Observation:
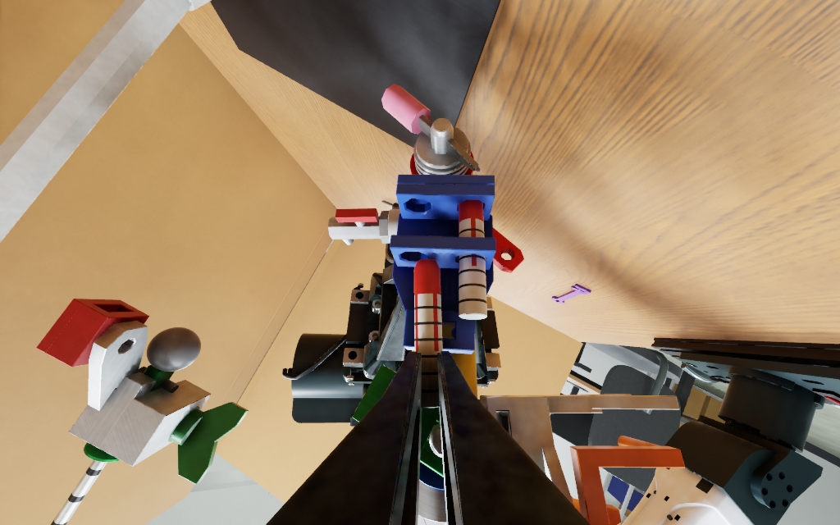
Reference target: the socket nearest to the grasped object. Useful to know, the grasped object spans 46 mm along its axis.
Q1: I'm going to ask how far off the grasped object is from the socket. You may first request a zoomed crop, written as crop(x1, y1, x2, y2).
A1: crop(360, 200, 520, 360)
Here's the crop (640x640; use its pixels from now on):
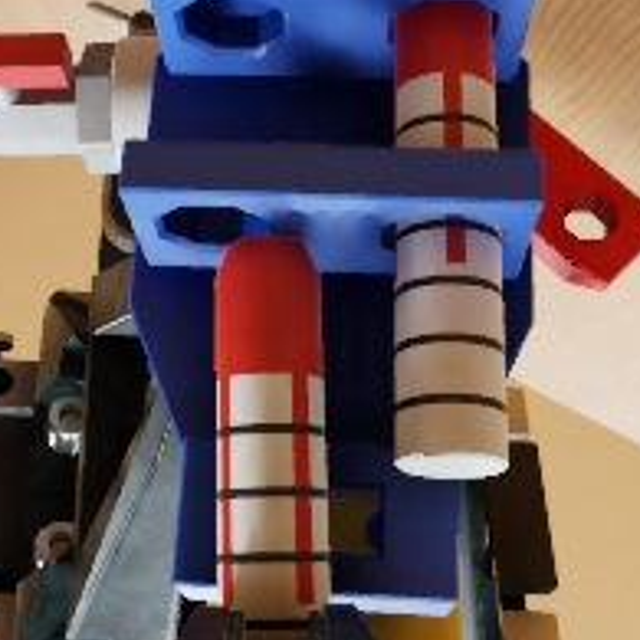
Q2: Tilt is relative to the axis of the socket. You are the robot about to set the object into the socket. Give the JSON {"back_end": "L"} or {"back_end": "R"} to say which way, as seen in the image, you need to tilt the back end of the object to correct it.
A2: {"back_end": "L"}
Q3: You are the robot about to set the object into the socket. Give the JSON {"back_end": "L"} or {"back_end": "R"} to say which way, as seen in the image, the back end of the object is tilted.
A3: {"back_end": "R"}
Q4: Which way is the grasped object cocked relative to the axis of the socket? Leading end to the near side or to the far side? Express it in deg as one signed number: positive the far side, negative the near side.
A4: -6
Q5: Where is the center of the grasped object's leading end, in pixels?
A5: (266, 244)
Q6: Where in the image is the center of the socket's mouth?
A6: (215, 229)
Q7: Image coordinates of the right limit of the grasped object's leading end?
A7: (311, 243)
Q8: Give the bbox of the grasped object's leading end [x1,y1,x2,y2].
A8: [221, 232, 311, 255]
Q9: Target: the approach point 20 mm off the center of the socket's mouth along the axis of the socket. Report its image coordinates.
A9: (200, 453)
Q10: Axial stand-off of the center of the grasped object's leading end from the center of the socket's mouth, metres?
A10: 0.0019 m
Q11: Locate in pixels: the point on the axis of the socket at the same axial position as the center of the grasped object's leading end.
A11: (214, 249)
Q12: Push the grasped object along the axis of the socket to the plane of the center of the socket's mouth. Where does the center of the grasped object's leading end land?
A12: (267, 224)
